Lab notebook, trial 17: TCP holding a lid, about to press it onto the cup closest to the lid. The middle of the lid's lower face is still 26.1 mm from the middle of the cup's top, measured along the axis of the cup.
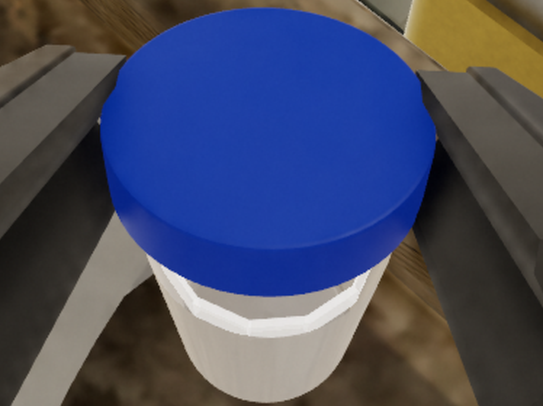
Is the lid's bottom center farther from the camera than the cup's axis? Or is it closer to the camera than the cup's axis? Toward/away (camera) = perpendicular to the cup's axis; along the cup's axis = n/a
closer
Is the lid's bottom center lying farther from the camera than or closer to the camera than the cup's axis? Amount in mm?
3.4 mm closer
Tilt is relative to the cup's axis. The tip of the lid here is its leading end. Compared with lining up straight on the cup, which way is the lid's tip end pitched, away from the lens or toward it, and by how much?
Toward the lens, 12°
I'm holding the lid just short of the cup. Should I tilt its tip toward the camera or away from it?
Away from the camera.
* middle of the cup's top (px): (268, 221)
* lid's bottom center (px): (267, 164)
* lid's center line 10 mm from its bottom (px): (269, 115)
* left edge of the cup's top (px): (154, 217)
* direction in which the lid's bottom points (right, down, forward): [-0.04, 0.57, 0.82]
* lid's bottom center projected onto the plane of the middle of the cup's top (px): (265, 238)
